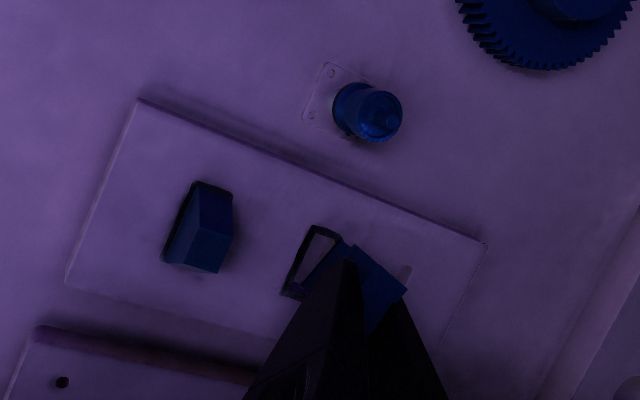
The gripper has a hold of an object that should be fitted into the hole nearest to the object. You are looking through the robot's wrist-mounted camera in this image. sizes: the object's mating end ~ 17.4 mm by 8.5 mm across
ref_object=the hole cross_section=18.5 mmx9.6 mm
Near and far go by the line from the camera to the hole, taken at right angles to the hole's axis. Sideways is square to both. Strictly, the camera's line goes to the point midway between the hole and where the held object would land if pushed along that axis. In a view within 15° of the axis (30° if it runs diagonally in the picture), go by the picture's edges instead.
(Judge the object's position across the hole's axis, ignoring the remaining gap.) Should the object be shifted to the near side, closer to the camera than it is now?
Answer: Yes
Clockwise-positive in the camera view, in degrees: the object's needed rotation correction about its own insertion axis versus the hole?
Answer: -17°
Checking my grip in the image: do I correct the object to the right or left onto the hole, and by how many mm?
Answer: Left, 2.4 mm
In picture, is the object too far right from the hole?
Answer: Yes
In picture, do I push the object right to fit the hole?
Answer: No
